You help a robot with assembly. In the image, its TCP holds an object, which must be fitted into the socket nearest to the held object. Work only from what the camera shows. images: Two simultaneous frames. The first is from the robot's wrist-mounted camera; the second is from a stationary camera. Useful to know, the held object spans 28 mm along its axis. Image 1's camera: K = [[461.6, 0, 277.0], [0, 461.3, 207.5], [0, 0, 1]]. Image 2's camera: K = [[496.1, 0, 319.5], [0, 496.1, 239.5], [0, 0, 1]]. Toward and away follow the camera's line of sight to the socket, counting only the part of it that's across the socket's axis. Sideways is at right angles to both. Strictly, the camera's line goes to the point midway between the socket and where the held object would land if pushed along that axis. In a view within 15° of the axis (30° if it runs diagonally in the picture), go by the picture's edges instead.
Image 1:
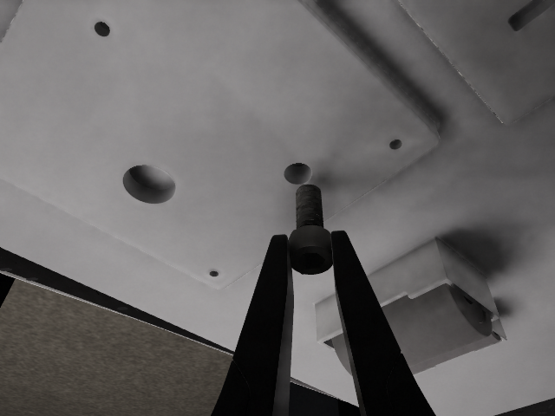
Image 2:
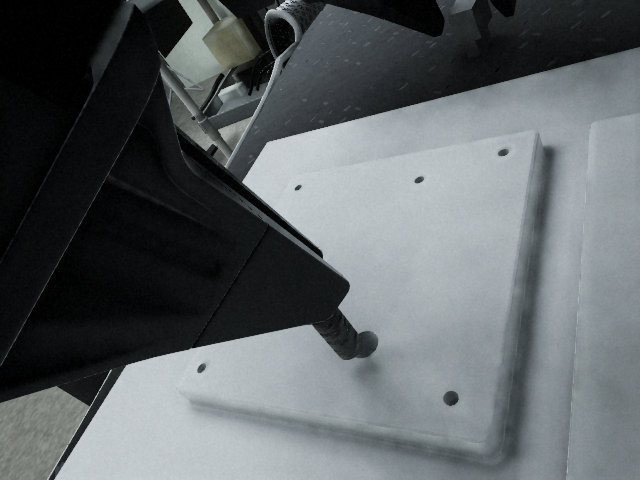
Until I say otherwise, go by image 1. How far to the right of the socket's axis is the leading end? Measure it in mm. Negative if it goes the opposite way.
3.1
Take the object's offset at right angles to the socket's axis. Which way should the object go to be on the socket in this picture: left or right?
left
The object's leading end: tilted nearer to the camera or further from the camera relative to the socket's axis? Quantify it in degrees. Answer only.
Further, 1 degree
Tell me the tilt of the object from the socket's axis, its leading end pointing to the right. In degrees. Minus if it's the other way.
0
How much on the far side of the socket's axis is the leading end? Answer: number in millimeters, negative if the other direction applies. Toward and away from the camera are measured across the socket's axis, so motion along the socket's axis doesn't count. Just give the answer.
3.2
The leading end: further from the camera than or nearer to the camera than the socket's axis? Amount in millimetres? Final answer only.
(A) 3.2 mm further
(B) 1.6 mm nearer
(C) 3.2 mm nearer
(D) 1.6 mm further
A
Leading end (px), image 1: (308, 192)
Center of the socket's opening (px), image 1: (298, 174)
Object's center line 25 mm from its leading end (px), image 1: (311, 252)
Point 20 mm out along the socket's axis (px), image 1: (299, 218)
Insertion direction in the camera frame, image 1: [0.02, -0.71, 0.71]
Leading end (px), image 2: (350, 347)
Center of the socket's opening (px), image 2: (363, 344)
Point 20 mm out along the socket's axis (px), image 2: (331, 304)
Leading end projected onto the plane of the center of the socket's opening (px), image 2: (359, 357)
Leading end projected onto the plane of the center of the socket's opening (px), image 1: (307, 181)
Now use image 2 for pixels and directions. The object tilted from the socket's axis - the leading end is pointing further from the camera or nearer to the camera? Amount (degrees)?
0 degrees
